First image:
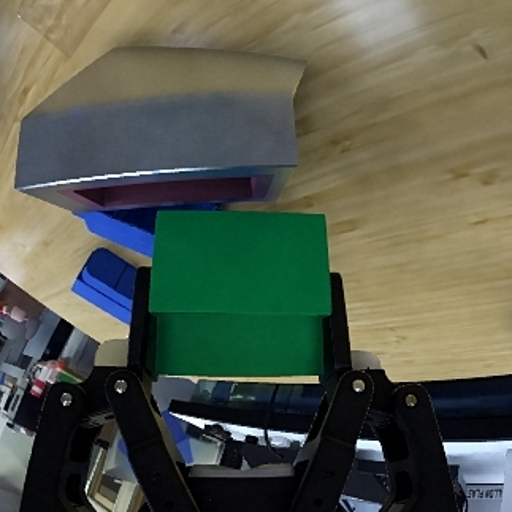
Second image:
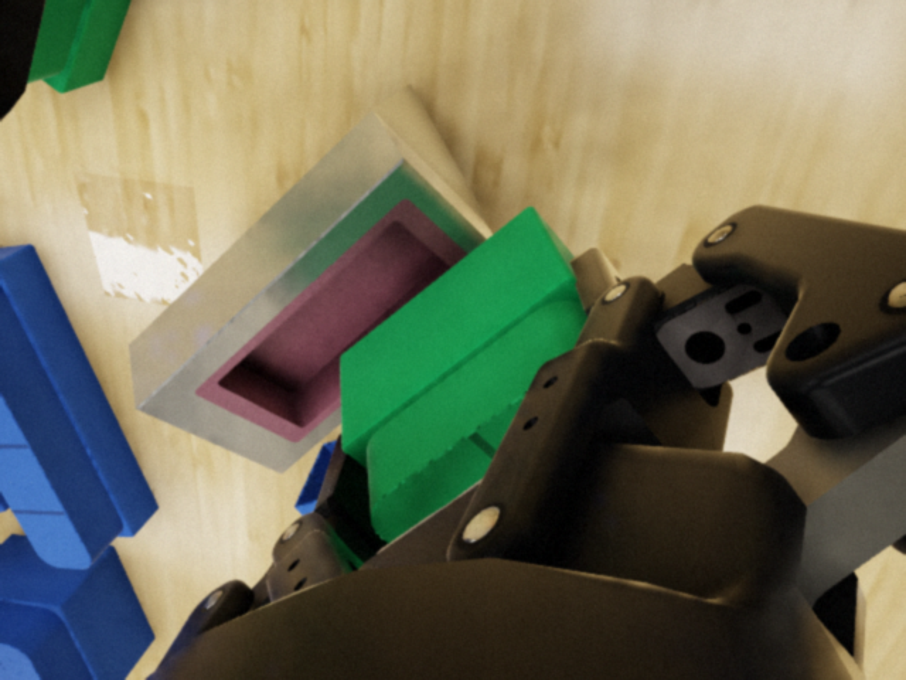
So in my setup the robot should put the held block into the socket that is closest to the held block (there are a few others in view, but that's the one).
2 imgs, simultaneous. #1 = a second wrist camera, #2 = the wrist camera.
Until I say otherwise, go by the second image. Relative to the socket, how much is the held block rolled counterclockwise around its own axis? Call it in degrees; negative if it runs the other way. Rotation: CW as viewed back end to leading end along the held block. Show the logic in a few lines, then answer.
Across its leading end, its midline runs from (378, 393) to (567, 247)
Matched to the socket, that would run from (379, 394) to (565, 245)
So it's rolled about 1° clockwise
=> -1
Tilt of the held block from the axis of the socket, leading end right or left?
Right
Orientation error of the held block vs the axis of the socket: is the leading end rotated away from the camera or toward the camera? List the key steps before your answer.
Leading end at (469, 323)
30 mm back along its center line: (489, 389)
If it were straight, that would be at (516, 403)
The difference has a component of 20.0 px toward the camera
At about 2.73 px/mm, that's 20.0 / 2.73 = 7.3 mm
Its back end leans asin(7.3 / 30) = 14° that way, so its leading end points away from the camera
=> Away
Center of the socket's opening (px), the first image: (168, 192)
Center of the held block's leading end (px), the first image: (240, 228)
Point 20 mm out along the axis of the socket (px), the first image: (169, 246)
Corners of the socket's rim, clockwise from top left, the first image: (71, 190), (256, 176), (251, 197), (103, 207)
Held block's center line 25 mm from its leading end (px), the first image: (239, 288)
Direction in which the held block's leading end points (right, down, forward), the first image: [-0.01, -0.96, 0.27]
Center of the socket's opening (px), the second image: (345, 332)
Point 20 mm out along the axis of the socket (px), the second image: (366, 383)
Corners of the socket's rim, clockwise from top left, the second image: (215, 383), (395, 218), (469, 283), (303, 428)
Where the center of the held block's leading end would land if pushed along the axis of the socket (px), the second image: (452, 293)
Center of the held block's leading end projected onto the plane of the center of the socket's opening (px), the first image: (239, 197)
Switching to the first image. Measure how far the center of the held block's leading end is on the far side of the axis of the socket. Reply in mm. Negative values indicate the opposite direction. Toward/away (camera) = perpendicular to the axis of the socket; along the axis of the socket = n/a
12.6
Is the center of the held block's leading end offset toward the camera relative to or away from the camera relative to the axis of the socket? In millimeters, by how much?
12.6 mm away
